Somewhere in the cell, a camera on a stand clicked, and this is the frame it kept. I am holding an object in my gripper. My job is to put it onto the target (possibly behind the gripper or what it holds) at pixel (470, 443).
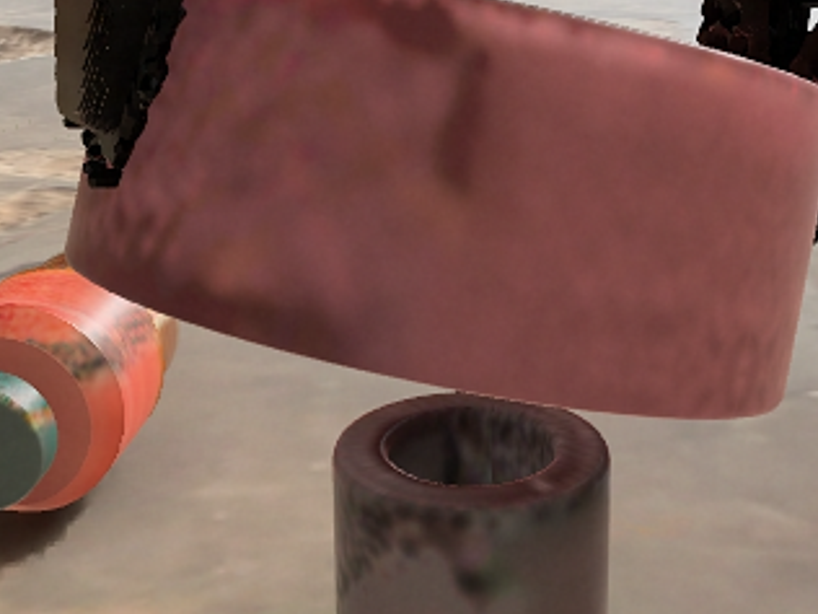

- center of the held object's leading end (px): (422, 321)
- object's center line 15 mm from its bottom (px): (452, 171)
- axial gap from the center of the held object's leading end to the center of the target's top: 13 mm
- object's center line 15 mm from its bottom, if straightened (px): (420, 173)
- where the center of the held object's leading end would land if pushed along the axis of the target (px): (423, 441)
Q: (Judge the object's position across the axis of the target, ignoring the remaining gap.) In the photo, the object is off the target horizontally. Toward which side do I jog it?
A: The right side
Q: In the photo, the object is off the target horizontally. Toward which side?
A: The left side
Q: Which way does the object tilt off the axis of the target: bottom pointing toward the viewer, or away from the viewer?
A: toward
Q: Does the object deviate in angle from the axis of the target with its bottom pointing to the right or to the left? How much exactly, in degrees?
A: 12 degrees left
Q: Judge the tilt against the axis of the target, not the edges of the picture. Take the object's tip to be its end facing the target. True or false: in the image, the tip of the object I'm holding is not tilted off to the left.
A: False
